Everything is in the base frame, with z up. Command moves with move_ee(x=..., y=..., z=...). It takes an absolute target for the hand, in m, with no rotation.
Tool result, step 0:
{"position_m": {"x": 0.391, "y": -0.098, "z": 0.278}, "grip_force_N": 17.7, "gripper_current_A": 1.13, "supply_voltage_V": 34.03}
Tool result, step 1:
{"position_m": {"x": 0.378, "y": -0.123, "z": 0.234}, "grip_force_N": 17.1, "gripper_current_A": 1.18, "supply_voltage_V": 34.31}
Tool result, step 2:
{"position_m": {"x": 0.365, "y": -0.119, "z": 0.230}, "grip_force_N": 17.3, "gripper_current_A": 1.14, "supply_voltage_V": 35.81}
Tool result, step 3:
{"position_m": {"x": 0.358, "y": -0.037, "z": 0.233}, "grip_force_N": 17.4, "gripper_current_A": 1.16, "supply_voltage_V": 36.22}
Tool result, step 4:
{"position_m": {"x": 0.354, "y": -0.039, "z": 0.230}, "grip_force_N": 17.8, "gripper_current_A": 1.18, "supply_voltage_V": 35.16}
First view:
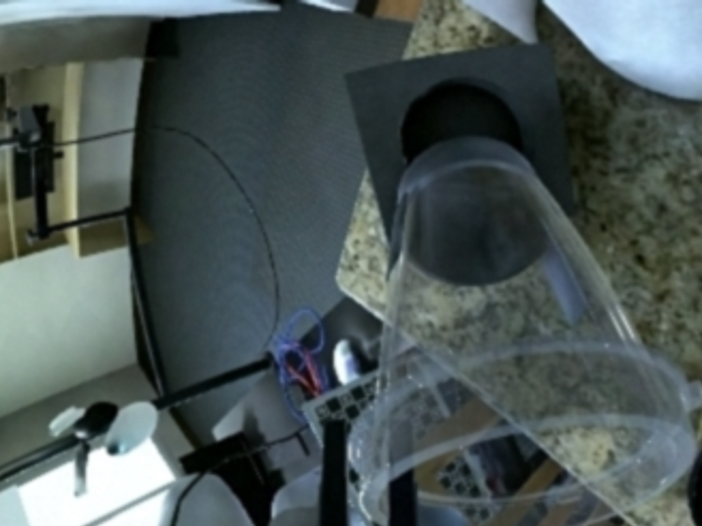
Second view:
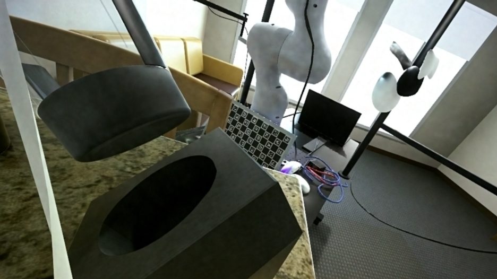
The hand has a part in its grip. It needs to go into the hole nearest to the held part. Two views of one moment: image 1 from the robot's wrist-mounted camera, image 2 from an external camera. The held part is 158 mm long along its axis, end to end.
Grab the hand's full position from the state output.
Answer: {"x": 0.354, "y": -0.039, "z": 0.230}

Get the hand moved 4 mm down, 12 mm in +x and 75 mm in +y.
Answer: move_ee(x=0.366, y=0.036, z=0.226)

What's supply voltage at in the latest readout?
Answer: 35.16 V
